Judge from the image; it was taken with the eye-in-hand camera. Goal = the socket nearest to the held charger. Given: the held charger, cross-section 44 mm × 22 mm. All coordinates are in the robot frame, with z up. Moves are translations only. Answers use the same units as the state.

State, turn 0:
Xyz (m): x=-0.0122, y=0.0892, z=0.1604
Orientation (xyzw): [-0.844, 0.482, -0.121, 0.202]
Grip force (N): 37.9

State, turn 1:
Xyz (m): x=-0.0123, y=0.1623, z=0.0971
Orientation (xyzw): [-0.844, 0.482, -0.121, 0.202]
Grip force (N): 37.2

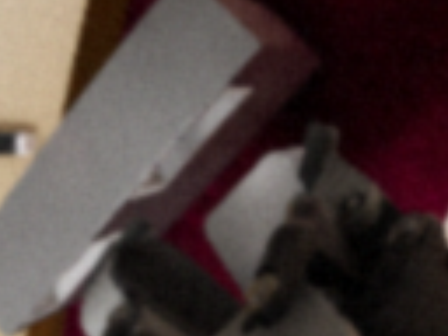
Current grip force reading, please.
37.2 N
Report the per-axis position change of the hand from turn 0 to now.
x=-0.0001, y=0.0731, z=-0.0633
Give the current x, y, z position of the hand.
x=-0.0123, y=0.1623, z=0.0971
